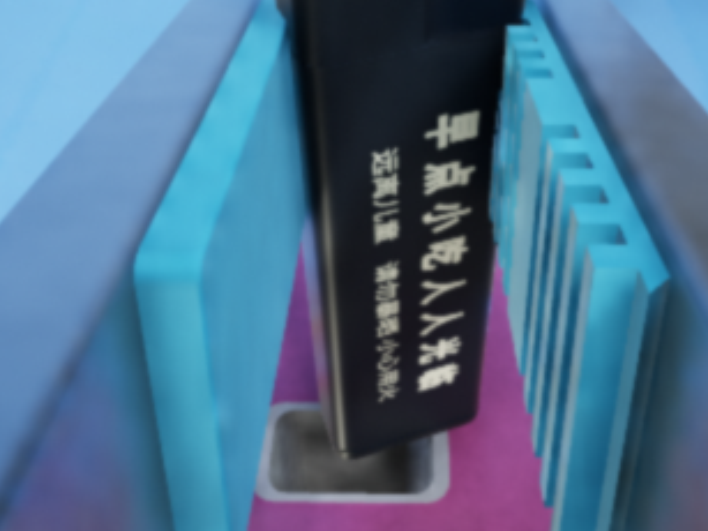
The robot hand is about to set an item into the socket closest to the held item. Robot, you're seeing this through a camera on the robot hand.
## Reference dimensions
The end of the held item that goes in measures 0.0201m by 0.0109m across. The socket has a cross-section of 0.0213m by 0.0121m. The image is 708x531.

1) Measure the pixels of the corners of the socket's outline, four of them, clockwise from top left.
x=276, y=409, x=432, y=411, x=434, y=494, x=265, y=492
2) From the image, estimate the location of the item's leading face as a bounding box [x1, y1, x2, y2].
[316, 358, 483, 468]
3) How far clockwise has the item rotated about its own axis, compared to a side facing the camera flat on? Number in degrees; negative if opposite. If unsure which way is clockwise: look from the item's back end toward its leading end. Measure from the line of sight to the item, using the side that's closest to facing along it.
-19.4
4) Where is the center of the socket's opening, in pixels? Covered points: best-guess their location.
x=352, y=450
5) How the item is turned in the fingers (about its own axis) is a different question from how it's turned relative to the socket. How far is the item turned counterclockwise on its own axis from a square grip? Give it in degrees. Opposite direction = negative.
19.4
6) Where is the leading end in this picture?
x=399, y=410
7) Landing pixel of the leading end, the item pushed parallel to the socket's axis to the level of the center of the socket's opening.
x=399, y=415
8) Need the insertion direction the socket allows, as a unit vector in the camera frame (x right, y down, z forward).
[0.00, 0.74, 0.67]
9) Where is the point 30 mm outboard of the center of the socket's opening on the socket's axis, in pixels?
x=342, y=301
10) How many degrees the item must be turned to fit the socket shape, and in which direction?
19.7° clockwise
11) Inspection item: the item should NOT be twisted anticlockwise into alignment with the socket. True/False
True
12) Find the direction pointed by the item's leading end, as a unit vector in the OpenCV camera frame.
[0.01, 0.73, 0.68]
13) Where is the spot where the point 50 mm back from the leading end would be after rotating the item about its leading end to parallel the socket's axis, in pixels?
x=399, y=115
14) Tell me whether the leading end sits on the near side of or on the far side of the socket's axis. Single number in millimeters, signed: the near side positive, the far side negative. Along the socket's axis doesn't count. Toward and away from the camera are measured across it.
-4.9
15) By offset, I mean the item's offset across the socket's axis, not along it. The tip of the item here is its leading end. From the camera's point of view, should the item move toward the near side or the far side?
Toward the near side.
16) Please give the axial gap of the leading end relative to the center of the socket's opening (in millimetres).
1.3 mm
